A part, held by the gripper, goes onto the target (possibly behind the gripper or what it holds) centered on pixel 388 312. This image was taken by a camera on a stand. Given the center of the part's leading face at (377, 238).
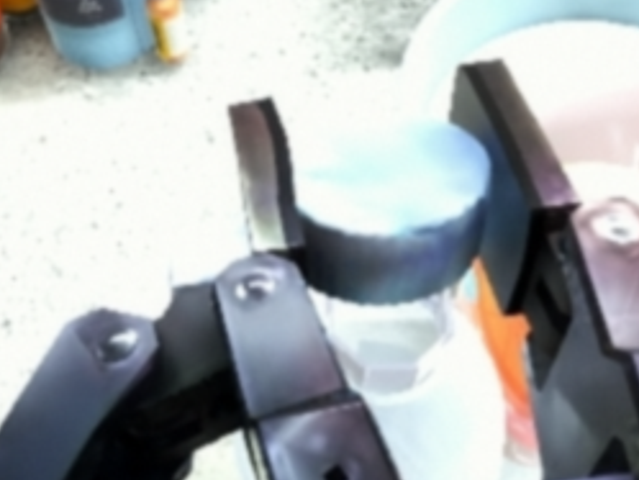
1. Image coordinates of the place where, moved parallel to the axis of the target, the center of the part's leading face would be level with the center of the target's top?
(365, 313)

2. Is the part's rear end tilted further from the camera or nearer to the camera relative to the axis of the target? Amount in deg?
Further, 17°

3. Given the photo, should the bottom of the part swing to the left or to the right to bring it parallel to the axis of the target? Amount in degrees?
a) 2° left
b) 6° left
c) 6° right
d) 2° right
b

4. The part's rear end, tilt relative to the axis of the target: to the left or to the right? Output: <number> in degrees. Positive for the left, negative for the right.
6

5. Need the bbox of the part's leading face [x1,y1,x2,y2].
[281, 180, 480, 307]

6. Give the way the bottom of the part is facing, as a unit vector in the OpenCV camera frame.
[0.14, 0.64, 0.75]
